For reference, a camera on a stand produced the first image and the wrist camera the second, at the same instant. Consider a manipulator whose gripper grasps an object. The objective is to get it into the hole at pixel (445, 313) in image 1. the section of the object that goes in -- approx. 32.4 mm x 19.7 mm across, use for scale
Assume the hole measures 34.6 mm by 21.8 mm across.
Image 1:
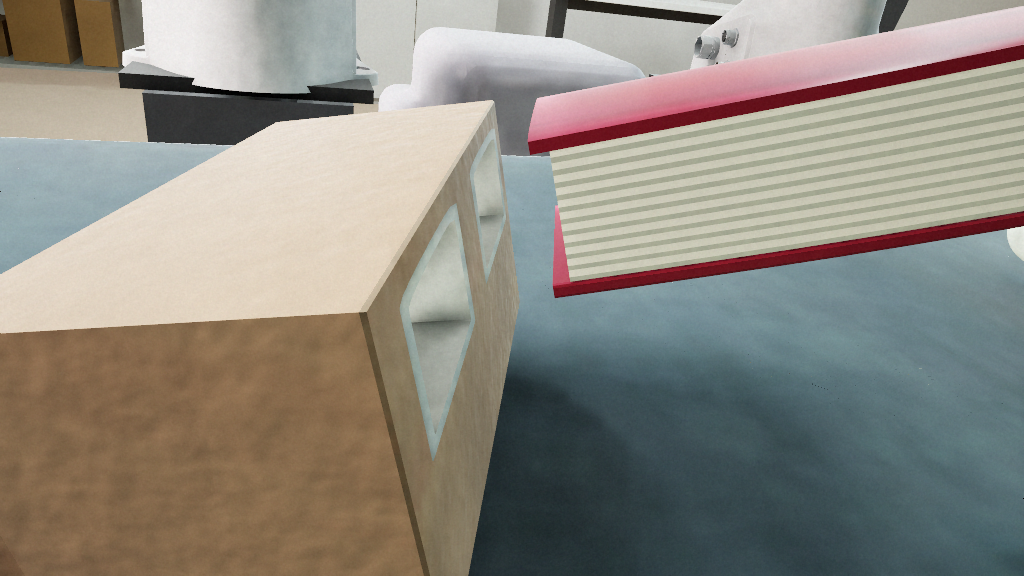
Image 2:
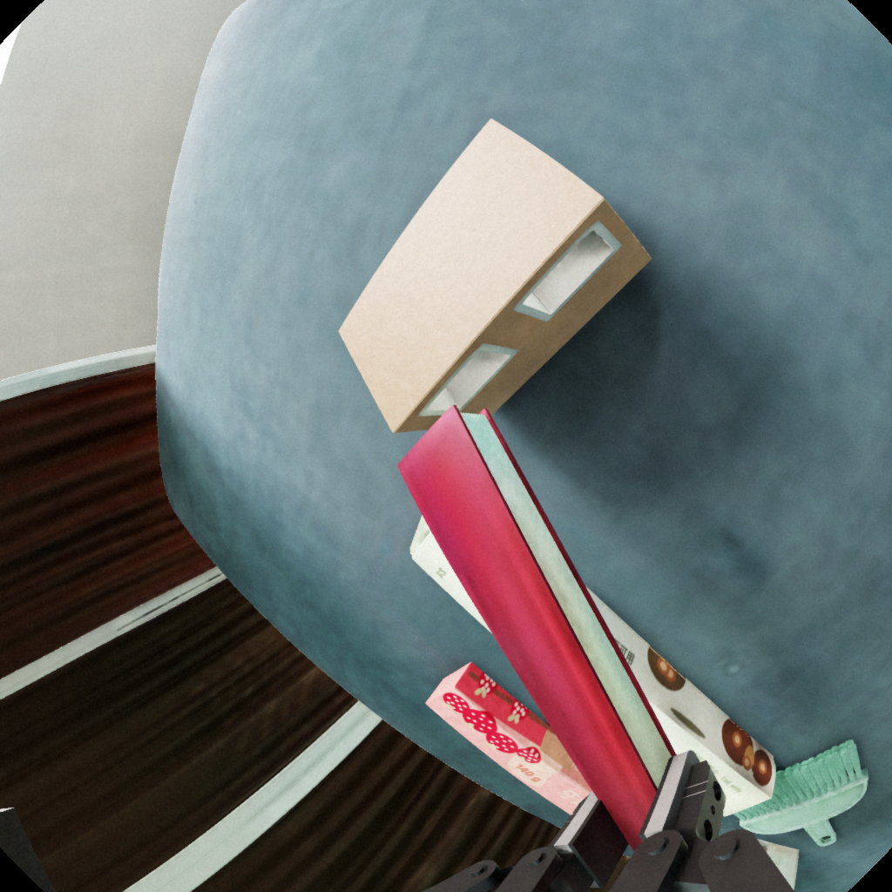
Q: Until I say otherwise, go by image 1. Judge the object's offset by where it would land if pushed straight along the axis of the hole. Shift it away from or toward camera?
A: Away

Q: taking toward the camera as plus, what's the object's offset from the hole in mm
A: +16 mm

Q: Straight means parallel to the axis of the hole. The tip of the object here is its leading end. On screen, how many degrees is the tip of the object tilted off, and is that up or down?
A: 5°, down

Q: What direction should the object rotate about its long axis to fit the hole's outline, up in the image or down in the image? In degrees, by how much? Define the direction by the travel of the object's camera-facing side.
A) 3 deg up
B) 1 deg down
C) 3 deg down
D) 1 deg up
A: C

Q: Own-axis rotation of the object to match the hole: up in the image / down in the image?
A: Down

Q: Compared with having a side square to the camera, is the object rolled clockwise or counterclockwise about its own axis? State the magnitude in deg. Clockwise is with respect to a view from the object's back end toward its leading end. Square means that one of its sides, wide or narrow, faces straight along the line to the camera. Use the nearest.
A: Counterclockwise, 14 deg

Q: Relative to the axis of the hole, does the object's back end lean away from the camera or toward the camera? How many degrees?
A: Away, 1 deg

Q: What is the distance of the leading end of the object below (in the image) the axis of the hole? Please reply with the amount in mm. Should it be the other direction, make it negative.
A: -18

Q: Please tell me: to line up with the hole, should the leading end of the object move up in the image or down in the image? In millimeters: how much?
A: Down, 18 mm
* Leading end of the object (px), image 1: [543, 184]
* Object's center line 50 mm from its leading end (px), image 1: [945, 117]
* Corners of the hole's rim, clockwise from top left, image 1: [453, 212], [471, 320], [435, 436], [407, 303]
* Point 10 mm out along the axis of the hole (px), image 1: [506, 309]
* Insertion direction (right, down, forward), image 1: [-0.99, 0.06, 0.14]
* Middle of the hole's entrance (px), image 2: [468, 382]
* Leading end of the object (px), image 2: [441, 436]
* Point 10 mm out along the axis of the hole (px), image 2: [481, 402]
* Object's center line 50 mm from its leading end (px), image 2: [516, 564]
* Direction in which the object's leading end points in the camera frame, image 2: [-0.47, -0.79, 0.40]
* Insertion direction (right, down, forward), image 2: [-0.49, -0.81, 0.33]
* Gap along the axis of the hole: 19 mm
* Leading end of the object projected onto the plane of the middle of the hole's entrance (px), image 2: [416, 395]
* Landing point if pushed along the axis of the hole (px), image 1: [407, 195]
